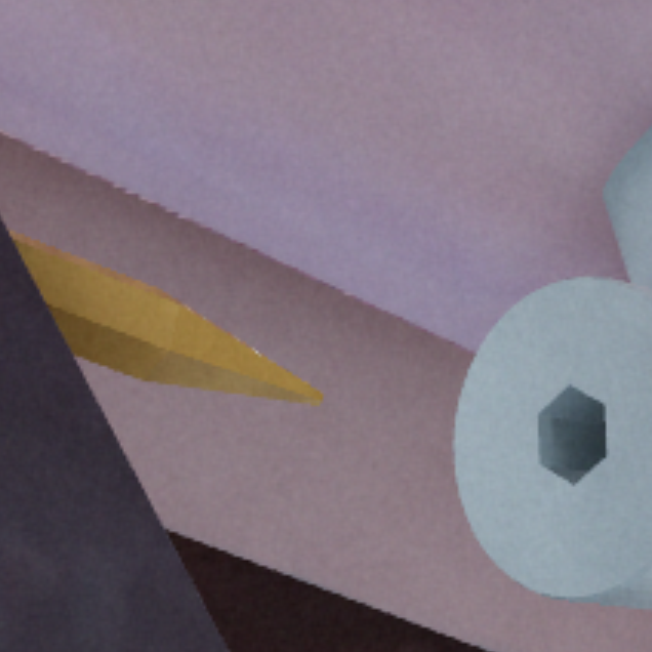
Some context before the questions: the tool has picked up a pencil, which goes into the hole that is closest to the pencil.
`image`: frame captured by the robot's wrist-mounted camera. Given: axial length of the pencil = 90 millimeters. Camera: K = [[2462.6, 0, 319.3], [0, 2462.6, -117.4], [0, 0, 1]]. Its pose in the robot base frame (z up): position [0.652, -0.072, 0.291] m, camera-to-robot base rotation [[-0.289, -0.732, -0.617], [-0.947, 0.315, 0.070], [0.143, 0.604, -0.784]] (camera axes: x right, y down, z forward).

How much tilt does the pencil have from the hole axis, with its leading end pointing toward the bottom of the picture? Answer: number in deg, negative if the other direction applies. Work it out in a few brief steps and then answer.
Leading end at (319, 398)
20 mm back along its center line: (76, 305)
If it were straight, that would be at (100, 359)
The difference has a component of 49.4 px toward the top of the picture
At about 15.82 px/mm, that's 49.4 / 15.82 = 3.1 mm
Its rear end leans asin(3.1 / 20) = 9° that way, so its leading end points toward the bottom of the picture
Answer: 9
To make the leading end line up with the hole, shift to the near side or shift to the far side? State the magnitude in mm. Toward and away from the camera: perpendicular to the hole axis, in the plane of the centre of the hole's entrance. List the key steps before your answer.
Leading end at (319, 398), hole at (571, 434)
Gap along the axis ≈ 22.7 mm
Pushed straight in, it lands at (529, 435)
Its miss has a component of 41.8 px to the far side
Scale that way ≈ 10.41 px/mm
Offset = 41.8 / 10.41 = 4.0 mm
Answer: near side, 4.0 mm
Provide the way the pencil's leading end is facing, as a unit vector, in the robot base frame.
[-0.80, -0.59, -0.01]
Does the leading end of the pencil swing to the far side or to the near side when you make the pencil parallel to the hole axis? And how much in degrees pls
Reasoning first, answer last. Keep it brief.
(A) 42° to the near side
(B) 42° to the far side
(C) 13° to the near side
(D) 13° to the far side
If it were straight, the pencil would be seen about 45° from end-on
It's seen about 58° from end-on
Its rear end leans 58 - 45 = 13° to the far side, so its leading end points to the near side
Answer: D
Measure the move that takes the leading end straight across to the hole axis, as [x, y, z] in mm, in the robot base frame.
[1.4, -3.2, 2.2]
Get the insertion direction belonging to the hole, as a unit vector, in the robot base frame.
[-0.81, -0.53, -0.27]
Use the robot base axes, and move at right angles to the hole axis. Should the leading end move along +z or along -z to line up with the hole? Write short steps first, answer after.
Move toward the bottom of the picture ≈ -0.6 mm, along [-0.53, 0.45, 0.72]
Move to the far side ≈ -4.0 mm, along [-0.26, 0.72, -0.65]
z: -0.6 × 0.72 + -4.0 × -0.65 = 2.2 mm
Answer: +z
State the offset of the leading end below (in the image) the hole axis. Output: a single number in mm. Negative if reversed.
0.6
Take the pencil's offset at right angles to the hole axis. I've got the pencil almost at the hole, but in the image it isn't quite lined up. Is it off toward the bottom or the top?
bottom
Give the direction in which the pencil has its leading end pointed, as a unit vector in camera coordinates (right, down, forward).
[0.79, 0.40, 0.46]
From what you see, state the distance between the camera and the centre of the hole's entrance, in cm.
18.8 cm
